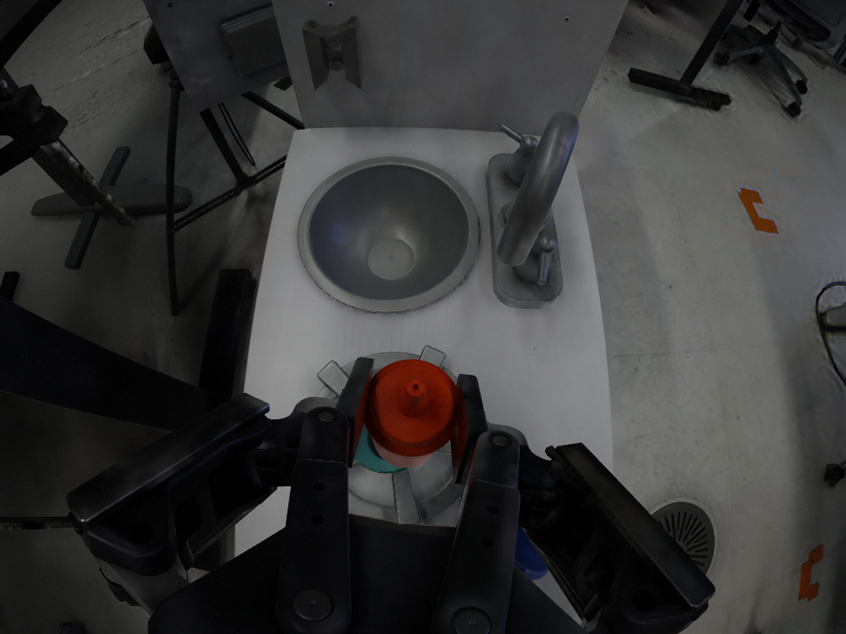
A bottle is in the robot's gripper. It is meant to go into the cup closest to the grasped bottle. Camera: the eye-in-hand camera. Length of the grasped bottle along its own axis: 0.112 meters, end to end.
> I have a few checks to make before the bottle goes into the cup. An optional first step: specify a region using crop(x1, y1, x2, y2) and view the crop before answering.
crop(310, 340, 500, 530)
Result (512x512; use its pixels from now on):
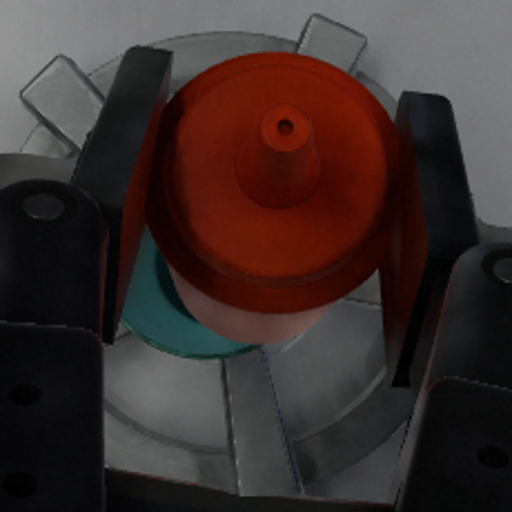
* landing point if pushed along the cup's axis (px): [257, 261]
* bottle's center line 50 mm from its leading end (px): [265, 221]
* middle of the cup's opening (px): [205, 245]
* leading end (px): [257, 259]
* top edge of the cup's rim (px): [207, 137]
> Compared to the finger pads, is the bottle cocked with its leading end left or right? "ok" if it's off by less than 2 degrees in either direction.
ok
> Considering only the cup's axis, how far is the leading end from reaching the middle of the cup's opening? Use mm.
Unclear when looking along the axis: probably 0 to 21 mm. A side view would settle it.
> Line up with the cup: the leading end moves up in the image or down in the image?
up
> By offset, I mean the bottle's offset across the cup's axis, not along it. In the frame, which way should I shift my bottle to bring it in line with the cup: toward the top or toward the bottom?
top
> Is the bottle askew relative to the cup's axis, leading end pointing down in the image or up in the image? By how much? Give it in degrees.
down, 4 degrees
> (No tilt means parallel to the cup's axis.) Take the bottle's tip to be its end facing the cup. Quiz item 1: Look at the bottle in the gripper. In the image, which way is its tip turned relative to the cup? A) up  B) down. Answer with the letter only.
B
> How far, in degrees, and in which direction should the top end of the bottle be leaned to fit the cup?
2° to the left
